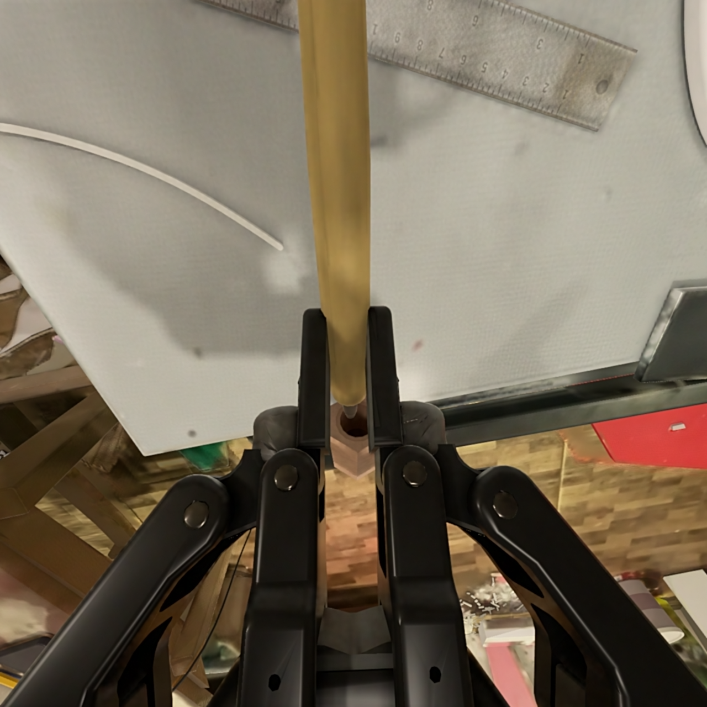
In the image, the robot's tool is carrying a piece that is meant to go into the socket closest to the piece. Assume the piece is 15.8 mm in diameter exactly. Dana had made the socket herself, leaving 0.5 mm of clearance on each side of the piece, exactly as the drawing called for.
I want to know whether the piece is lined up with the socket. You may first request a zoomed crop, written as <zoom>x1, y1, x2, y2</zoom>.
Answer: <zoom>300, 300, 470, 470</zoom>
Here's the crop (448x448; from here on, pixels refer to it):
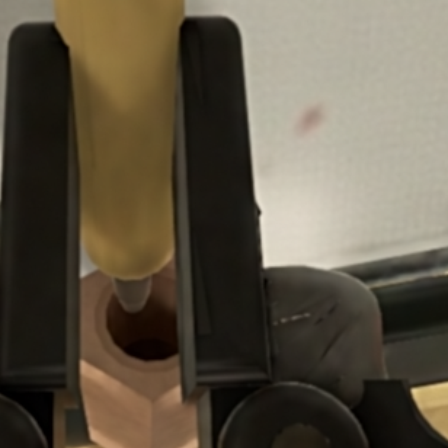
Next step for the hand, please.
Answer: Swing the piece's rear end 4° towards the camera, pivoting on its leading end. Shift the piece 3 mm right and 2 mm away from the camera. Then guide it straight in.
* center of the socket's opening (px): (151, 316)
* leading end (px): (133, 303)
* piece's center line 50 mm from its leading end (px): (123, 103)
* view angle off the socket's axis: 23°
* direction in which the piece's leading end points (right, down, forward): [0.01, 0.63, 0.78]
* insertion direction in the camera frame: [0.00, 0.57, 0.82]
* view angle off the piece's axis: 28°
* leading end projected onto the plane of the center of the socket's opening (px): (133, 329)
